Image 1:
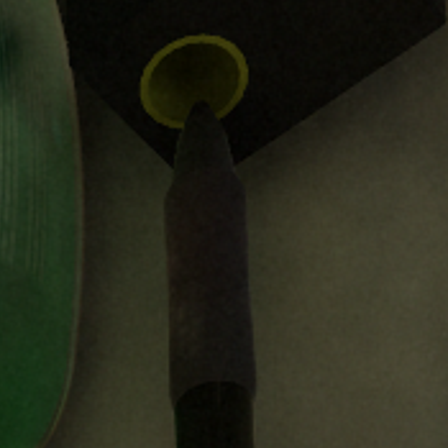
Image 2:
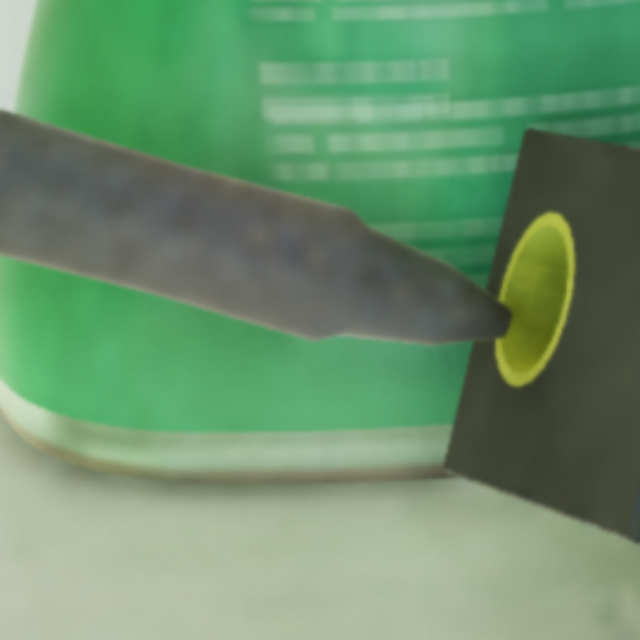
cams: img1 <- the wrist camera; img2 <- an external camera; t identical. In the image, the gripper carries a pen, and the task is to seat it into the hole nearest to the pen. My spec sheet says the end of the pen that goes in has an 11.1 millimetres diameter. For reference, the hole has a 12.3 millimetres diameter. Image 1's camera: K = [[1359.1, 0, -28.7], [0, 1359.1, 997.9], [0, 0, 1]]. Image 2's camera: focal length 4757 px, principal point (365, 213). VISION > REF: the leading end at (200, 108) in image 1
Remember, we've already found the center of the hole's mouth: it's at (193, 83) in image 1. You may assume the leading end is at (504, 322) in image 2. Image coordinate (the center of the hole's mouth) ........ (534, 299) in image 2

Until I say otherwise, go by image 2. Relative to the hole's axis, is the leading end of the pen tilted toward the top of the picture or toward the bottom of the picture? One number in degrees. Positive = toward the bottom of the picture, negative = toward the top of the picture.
2
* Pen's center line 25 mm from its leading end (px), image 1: (207, 259)
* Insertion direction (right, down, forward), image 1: [-0.01, -0.97, 0.23]
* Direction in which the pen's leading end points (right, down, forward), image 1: [0.01, -0.97, 0.26]
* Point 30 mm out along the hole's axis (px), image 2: (195, 218)
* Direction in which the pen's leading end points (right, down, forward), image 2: [0.90, 0.25, 0.37]
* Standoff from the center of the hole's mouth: 0.18 cm
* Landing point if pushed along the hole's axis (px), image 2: (523, 327)
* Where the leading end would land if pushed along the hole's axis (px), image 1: (199, 98)
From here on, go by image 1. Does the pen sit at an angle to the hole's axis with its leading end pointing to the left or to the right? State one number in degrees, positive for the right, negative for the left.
1
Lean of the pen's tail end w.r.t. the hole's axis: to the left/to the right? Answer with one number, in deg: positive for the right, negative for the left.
-1
